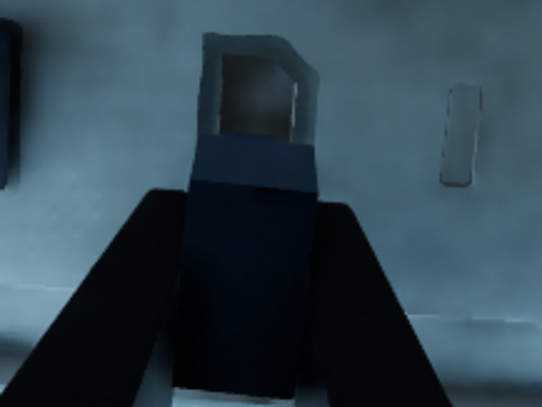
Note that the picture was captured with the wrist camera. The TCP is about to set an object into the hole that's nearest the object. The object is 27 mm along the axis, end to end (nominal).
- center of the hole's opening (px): [255, 123]
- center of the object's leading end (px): [249, 203]
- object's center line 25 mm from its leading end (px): [242, 284]
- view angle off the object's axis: 18 degrees
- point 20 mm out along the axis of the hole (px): [252, 174]
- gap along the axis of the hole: 2.5 cm
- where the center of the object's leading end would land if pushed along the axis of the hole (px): [253, 136]

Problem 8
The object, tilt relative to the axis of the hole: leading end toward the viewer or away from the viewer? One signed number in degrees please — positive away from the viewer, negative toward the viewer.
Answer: 3

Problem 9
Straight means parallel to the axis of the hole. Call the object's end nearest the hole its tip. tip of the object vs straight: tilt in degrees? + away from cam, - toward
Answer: +3°

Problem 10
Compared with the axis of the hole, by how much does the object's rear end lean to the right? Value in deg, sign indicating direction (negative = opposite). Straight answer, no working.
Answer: 0

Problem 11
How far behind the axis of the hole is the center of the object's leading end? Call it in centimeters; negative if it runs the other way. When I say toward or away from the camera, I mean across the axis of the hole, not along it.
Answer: 0.2

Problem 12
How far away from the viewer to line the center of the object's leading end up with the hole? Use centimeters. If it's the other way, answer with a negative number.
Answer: -0.2
